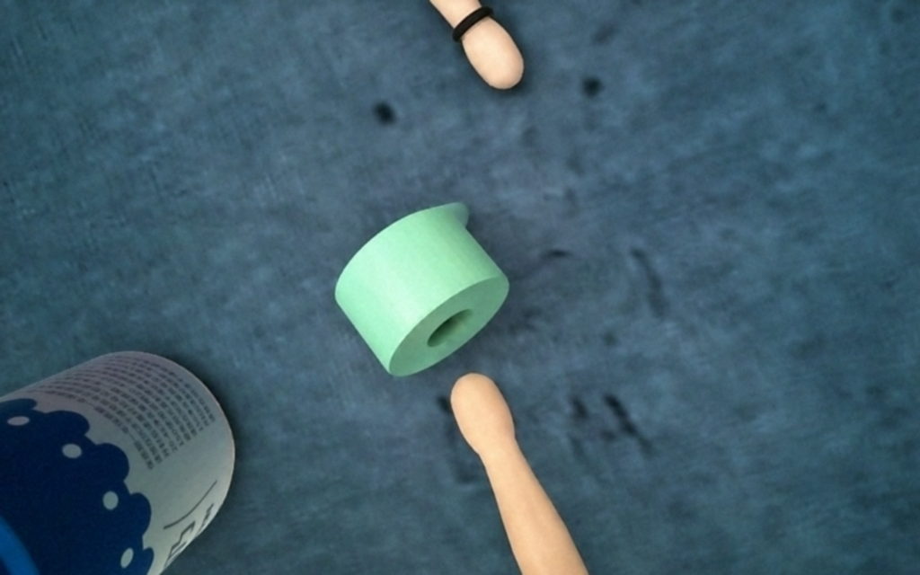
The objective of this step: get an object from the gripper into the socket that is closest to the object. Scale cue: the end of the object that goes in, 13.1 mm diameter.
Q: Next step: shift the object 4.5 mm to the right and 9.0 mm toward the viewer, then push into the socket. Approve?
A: Not yet. Tilt the object's rear end 13° to the right and 9° toward the viewer, pivoting on its leading end. Then make that move, and push it straight in.
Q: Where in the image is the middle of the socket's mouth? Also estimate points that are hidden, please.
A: (450, 328)
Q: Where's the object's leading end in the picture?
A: (465, 376)
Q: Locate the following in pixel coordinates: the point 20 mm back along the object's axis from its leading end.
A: (498, 449)
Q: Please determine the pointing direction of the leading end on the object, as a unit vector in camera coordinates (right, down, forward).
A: [-0.41, -0.89, 0.20]
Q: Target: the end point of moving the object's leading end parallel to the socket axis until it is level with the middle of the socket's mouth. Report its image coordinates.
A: (443, 347)
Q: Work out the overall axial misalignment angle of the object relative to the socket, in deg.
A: 16
